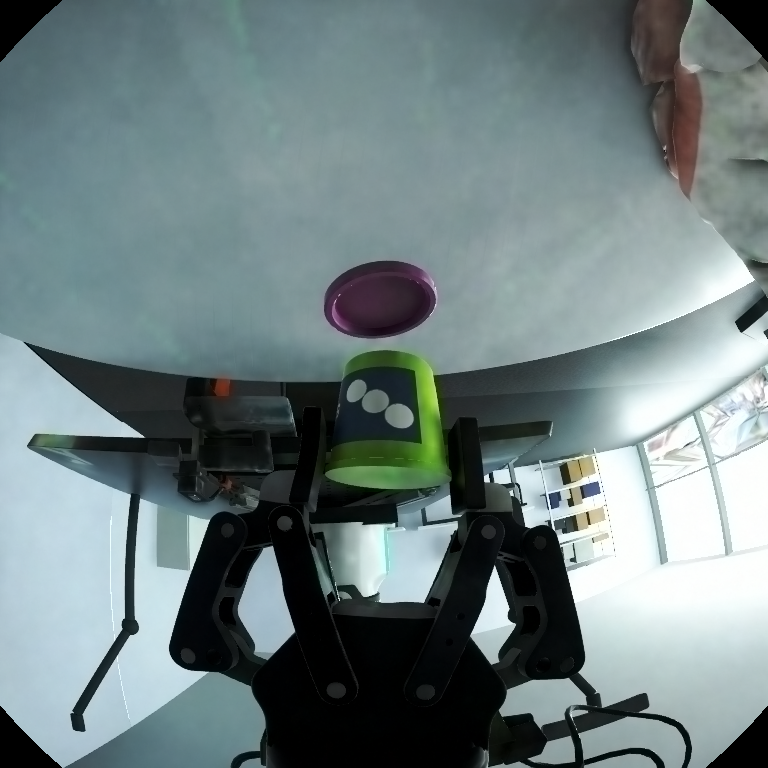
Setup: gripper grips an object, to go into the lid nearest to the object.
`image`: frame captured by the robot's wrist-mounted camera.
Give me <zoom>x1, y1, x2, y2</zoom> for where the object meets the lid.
<zoom>220, 190, 550, 520</zoom>
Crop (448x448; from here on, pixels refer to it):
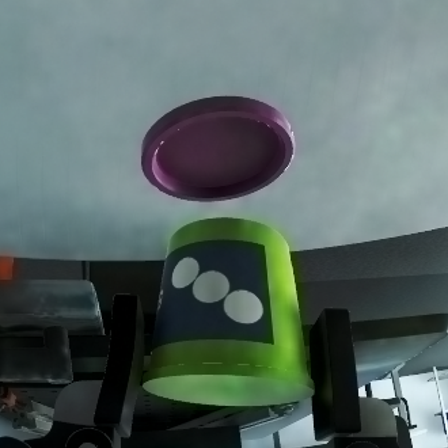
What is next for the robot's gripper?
Tilt the object's tail end 8 degrees right, pivoting on its leading end. Shift the object 9.5 mm toward the camera. Then slide it straight in.
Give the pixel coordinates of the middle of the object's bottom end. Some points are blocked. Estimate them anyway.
(228, 246)
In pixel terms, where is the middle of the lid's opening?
(219, 162)
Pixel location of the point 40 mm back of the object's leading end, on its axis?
(222, 371)
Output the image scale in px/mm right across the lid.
3.1
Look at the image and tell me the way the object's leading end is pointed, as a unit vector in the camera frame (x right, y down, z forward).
[0.04, -0.89, 0.45]
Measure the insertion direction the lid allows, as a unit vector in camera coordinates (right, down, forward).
[-0.10, -0.89, 0.44]
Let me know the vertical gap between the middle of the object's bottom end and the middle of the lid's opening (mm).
26.4 mm
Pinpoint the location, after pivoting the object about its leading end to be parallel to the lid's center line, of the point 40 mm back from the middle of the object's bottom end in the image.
(243, 370)
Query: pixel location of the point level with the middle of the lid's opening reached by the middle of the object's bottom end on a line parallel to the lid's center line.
(220, 179)
